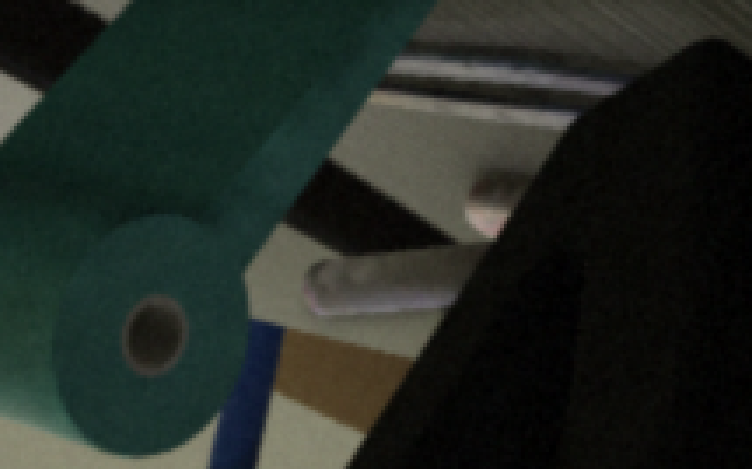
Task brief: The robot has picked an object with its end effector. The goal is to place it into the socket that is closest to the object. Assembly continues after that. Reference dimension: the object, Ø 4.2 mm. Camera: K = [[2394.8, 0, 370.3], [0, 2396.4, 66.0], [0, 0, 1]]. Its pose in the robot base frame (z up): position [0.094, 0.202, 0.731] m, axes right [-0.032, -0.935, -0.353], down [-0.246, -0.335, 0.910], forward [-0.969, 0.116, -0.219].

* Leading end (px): [325, 287]
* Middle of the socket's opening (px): [155, 335]
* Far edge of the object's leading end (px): [350, 293]
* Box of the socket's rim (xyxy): [127, 302, 181, 368]
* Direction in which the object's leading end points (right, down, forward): [-0.44, 0.13, 0.89]
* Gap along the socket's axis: 19.3 mm
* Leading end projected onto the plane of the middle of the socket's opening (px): [169, 252]
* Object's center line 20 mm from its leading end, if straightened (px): [515, 331]
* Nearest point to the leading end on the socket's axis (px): [310, 377]

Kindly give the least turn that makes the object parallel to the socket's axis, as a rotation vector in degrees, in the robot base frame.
[-3, -3, -19]

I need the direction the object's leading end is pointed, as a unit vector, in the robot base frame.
[-0.88, 0.47, 0.08]

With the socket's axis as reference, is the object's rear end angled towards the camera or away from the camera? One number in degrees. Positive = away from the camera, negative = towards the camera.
-18.2

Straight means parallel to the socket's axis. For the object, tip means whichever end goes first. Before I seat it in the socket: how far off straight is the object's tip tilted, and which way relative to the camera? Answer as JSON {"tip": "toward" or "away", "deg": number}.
{"tip": "away", "deg": 18.2}

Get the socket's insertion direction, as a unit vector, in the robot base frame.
[-0.67, 0.74, 0.00]

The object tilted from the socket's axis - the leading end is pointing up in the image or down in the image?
Down

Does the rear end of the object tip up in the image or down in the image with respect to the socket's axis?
Up
